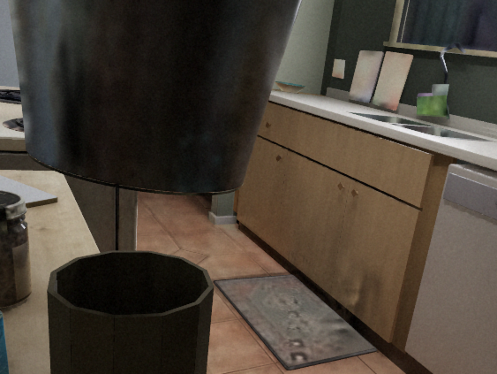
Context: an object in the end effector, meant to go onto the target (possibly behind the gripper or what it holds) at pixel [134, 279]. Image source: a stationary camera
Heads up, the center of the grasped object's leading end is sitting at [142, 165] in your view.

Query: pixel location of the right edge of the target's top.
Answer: [213, 280]

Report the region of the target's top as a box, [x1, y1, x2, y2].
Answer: [47, 250, 213, 318]

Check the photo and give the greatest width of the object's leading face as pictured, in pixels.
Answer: 220

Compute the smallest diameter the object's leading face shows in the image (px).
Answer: 45

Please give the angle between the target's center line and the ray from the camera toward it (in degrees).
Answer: 64.4

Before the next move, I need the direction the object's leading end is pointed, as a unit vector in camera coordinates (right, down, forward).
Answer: [-0.22, 0.92, 0.32]

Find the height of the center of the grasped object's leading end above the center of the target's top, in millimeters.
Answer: 33.2

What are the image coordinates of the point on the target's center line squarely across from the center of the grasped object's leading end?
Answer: [137, 159]

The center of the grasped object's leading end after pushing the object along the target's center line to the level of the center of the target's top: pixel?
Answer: [138, 289]

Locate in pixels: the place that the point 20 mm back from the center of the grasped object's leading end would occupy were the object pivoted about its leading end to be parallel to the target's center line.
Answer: [144, 78]

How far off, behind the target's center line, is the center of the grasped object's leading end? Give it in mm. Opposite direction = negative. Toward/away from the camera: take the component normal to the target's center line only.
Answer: -6.1

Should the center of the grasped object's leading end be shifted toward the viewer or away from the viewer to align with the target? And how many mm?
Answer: 6.1 mm away

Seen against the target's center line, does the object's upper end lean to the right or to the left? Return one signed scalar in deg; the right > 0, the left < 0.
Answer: 4.4

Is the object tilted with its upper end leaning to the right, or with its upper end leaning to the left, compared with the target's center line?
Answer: Right

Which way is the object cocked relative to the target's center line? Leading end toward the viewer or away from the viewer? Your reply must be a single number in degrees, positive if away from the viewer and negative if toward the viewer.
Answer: -0.7
